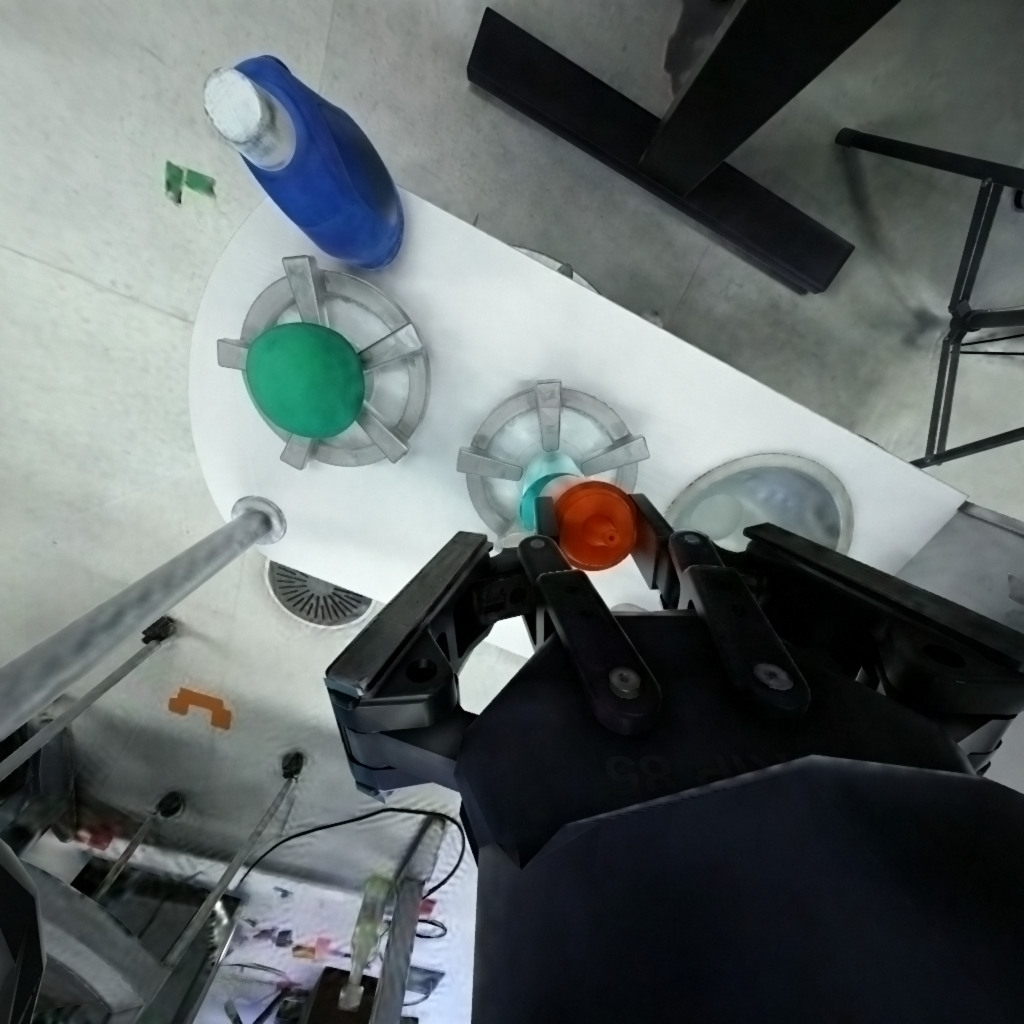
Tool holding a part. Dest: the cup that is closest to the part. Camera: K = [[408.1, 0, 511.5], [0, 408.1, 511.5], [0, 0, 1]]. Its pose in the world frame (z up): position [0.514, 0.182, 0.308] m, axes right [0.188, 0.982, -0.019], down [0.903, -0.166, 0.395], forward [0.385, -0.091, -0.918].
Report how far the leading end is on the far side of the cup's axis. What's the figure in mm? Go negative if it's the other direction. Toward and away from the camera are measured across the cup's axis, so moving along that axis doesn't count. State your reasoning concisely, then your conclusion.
Leading end at (567, 504), cup at (559, 511)
Gap along the axis ≈ 4.7 mm
Pushed straight in, it lands at (566, 501)
Its miss has a component of 7.3 px toward the camera
Scale that way ≈ 1.53 px/mm
Offset = 7.3 / 1.53 = 4.8 mm
Final answer: -4.8

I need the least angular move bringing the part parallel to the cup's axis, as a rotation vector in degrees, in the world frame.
[1, 13, 0]

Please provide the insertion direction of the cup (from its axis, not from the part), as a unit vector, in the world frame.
[0.00, 0.00, -1.00]

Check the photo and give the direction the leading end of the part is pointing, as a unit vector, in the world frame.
[0.23, -0.02, -0.97]

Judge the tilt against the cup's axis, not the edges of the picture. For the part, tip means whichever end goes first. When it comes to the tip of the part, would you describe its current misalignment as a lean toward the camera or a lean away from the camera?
Away

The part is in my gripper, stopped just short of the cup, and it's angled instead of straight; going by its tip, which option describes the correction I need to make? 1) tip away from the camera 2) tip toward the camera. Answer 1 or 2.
2
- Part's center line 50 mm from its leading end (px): (577, 521)
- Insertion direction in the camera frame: [0.02, -0.40, 0.92]
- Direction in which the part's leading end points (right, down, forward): [0.04, -0.17, 0.98]
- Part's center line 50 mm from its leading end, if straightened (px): (578, 544)
